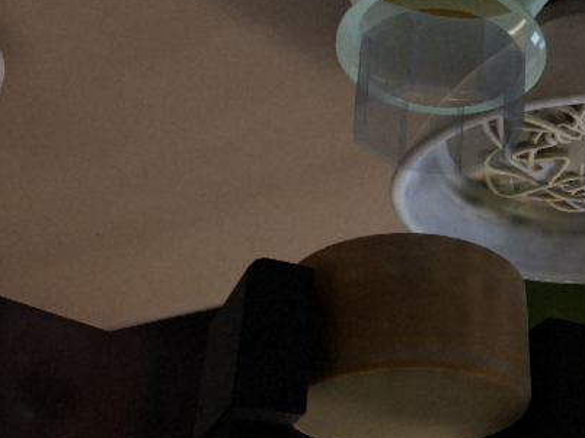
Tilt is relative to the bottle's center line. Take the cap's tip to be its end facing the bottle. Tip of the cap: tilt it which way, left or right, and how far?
5° to the right
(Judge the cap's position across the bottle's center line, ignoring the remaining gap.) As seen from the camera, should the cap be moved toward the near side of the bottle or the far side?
far
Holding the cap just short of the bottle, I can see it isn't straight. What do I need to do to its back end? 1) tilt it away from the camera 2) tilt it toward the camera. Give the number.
1
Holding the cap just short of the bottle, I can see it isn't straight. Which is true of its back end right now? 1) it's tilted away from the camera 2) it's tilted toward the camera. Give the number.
2
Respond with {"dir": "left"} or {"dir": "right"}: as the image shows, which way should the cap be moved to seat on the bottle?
{"dir": "right"}
